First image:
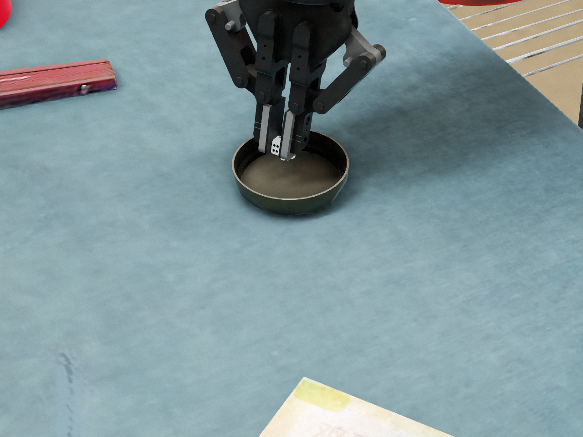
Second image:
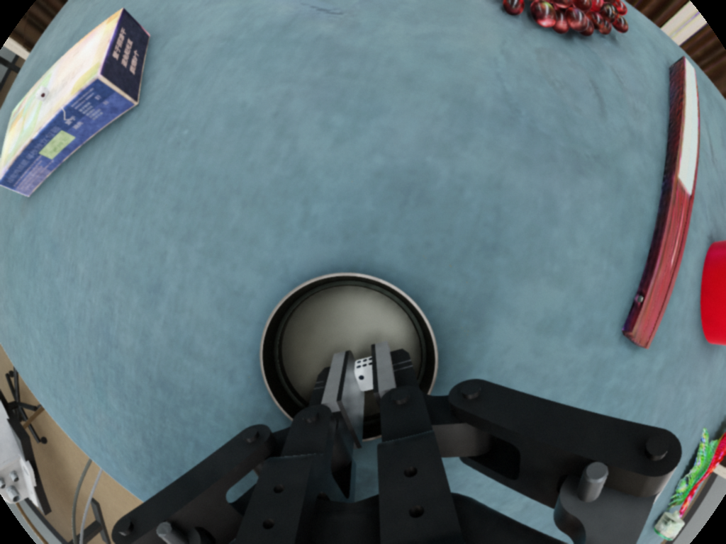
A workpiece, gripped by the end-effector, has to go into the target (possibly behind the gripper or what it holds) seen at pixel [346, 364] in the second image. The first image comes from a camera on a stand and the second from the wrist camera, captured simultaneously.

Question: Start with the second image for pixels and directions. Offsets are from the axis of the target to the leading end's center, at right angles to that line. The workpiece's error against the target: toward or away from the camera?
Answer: Toward
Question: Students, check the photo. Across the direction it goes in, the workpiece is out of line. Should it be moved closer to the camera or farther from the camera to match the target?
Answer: Farther
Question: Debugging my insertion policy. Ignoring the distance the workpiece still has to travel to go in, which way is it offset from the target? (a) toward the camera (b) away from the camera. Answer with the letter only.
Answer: a
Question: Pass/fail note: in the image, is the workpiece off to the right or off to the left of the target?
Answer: Off to the right
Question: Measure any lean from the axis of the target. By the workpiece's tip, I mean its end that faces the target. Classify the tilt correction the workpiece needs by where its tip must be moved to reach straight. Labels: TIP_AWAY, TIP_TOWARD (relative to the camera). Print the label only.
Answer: TIP_AWAY
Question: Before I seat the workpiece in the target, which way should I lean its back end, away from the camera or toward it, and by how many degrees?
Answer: Toward the camera, by 13 degrees.
